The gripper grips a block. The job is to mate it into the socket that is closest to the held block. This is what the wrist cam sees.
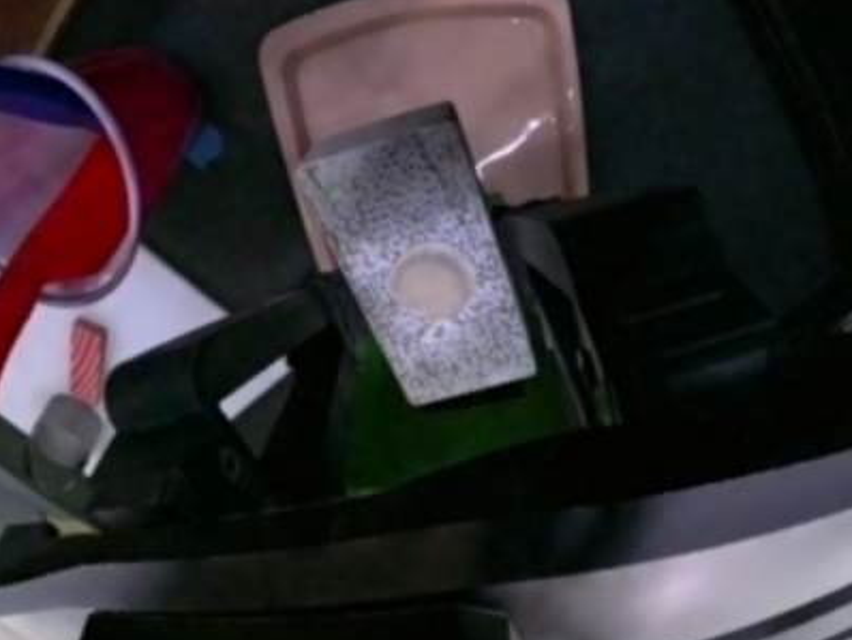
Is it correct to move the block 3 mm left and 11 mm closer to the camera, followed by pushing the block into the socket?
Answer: No. That move goes the wrong way. Swing the block's rear end 8.0 deg right and 2.7 deg closer to the camera, pivoting on its leading end. Move the block 3 mm left and 11 mm farther from the camera. Then guide it straight in.
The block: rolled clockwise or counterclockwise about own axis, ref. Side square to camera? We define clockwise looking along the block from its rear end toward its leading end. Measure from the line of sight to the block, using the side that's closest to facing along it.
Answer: clockwise
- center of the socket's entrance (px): (465,382)
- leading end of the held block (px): (472,366)
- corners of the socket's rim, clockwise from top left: (409,367), (517,349), (528,398), (408,417)
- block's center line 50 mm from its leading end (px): (409,213)
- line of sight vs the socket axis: 46.9 deg
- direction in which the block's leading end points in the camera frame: [0.33, 0.77, 0.55]
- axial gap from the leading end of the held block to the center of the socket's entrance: 15 mm
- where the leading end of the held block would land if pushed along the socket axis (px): (479,403)
